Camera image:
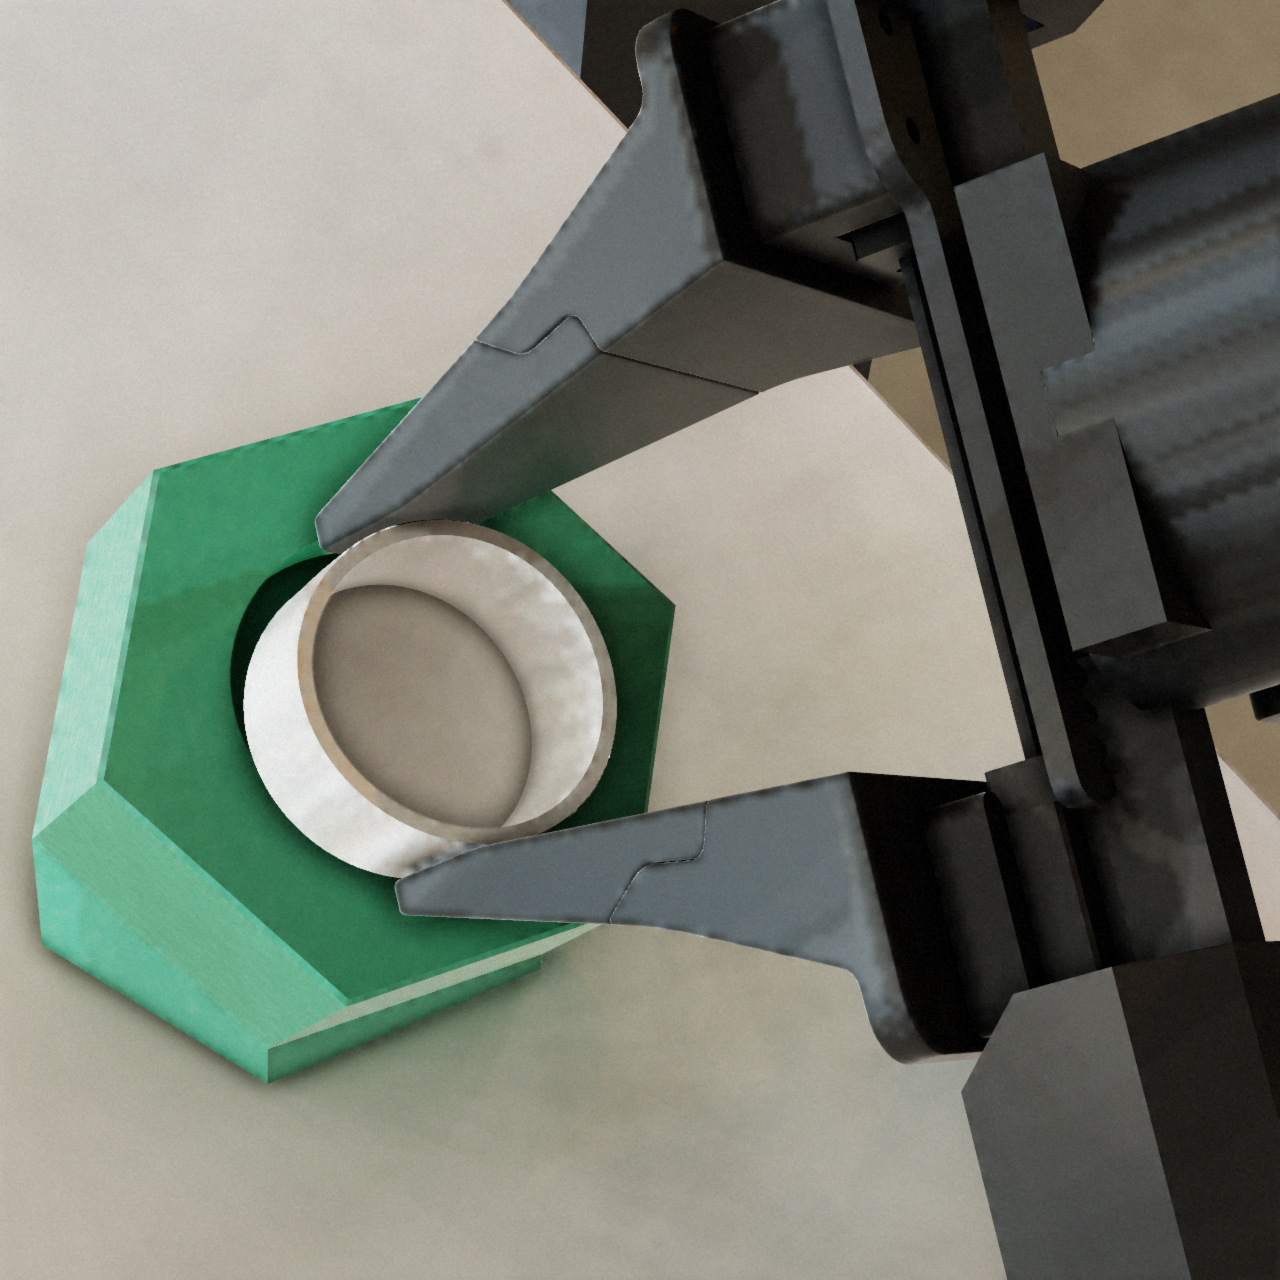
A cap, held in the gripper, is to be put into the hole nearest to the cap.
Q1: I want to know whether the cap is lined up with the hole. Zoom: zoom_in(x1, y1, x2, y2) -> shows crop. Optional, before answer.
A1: zoom_in(60, 410, 730, 1080)
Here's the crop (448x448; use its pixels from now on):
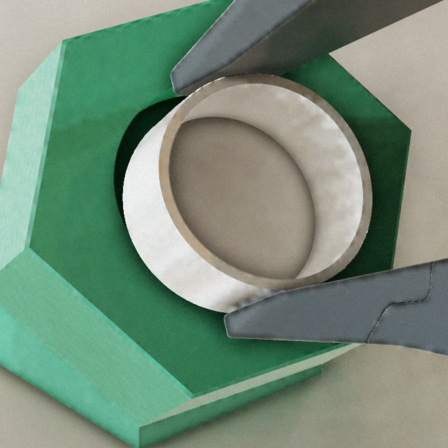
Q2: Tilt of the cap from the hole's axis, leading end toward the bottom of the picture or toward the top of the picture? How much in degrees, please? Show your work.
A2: Leading end at (221, 213)
10 mm back along its center line: (245, 197)
If it were straight, that would be at (239, 199)
The difference has a component of 3.1 px toward the top of the picture
At about 5.67 px/mm, that's 3.1 / 5.67 = 0.5 mm
Its rear end leans asin(0.5 / 10) = 3° that way, so its leading end points toward the bottom of the picture
Answer: 3 deg down
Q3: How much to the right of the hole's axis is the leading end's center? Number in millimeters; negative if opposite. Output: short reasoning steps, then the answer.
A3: Leading end at (221, 213), hole at (226, 186)
Gap along the axis ≈ 4.8 mm
Pushed straight in, it lands at (212, 219)
Its miss has a component of 12.7 px left
Scale that way ≈ 5.43 px/mm
Offset = 12.7 / 5.43 = 2.3 mm
Answer: -2.3
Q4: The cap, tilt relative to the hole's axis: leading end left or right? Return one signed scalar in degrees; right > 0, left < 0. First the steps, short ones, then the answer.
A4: Leading end at (221, 213)
10 mm back along its center line: (245, 197)
If it were straight, that would be at (239, 199)
The difference has a component of 5.4 px right
At about 5.58 px/mm, that's 5.4 / 5.58 = 1.0 mm
Its rear end leans asin(1.0 / 10) = 6° that way, so its leading end points left
Answer: -6
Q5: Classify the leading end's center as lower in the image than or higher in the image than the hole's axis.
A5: Lower
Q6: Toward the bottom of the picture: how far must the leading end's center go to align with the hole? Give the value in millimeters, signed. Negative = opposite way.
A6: -6.1
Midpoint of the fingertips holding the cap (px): (205, 195)
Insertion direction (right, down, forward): [-0.37, 0.25, 0.89]
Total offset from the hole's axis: 6.6 mm
